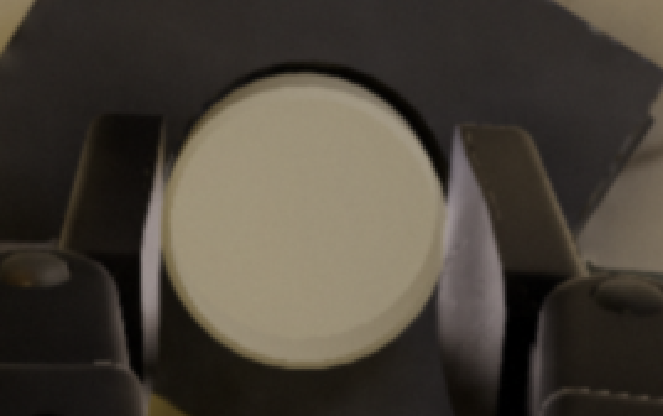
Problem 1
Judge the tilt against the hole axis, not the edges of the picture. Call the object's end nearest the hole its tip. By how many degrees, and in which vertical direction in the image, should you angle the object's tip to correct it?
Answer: 9° down
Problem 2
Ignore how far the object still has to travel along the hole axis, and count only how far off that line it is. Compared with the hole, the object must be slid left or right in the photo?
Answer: Right
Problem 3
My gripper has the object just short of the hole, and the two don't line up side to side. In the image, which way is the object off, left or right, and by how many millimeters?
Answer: Left, 0.8 mm
